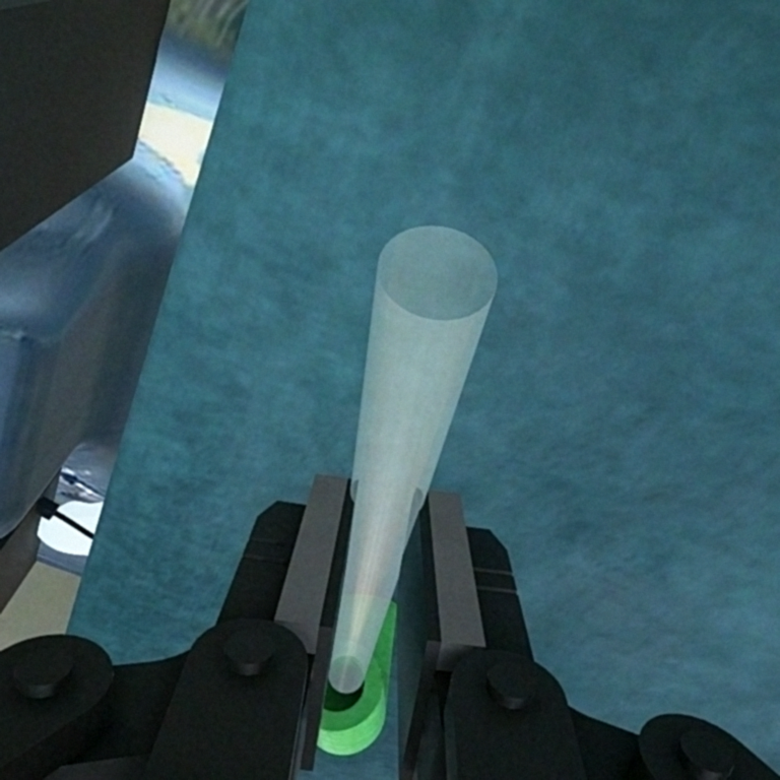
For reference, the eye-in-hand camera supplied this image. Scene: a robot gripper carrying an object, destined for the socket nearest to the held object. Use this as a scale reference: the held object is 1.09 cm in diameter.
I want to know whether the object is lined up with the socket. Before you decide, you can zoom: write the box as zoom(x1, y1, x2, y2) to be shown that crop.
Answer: zoom(270, 600, 410, 740)
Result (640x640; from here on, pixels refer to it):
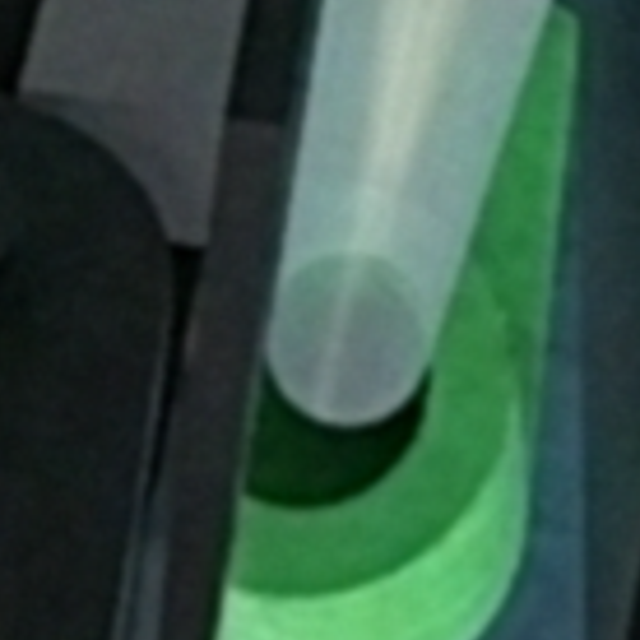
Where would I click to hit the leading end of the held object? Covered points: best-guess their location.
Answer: (348, 336)
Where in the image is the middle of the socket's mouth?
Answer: (307, 380)
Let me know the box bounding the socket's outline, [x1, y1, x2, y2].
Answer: [185, 256, 429, 509]
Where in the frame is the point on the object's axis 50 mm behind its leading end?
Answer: (389, 158)
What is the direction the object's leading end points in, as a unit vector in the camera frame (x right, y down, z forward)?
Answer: [-0.09, 0.51, 0.85]
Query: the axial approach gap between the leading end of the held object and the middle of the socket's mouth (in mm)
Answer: 4 mm
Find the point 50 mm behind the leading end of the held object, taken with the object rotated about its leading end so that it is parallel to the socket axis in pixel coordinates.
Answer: (287, 59)
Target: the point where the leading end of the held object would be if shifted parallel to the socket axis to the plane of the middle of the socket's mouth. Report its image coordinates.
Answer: (353, 356)
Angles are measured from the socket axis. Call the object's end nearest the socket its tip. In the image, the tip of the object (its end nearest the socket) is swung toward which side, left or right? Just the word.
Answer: left
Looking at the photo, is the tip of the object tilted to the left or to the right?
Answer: To the left.
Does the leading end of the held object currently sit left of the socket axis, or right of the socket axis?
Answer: right
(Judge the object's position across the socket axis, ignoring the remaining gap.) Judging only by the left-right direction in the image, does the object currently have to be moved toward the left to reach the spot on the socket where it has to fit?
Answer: Yes
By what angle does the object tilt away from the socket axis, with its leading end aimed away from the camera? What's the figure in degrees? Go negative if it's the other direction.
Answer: 7.7
